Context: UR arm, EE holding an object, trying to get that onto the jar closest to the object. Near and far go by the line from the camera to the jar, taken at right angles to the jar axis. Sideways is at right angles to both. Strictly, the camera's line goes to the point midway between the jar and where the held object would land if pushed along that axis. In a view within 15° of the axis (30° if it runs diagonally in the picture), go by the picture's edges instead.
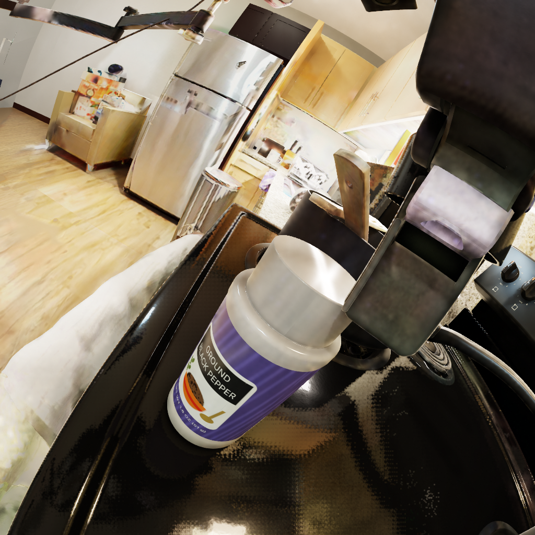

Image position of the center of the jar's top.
(322, 268)

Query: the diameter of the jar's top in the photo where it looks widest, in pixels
113 px

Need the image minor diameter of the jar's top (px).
36 px

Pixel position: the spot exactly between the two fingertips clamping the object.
(386, 311)

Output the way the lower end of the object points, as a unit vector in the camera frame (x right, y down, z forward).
[-0.41, 0.84, 0.35]

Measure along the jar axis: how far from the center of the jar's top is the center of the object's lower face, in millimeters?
35.4 mm

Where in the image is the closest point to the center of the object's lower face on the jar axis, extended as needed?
(384, 181)

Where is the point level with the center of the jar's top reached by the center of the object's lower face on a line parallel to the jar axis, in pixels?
(375, 311)

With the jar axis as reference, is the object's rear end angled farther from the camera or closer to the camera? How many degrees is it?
Farther, 1.0 degrees

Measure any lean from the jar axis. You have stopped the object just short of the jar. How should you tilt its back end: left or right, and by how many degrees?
Right, 7.6°

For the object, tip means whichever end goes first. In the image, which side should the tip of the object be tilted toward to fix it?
Left
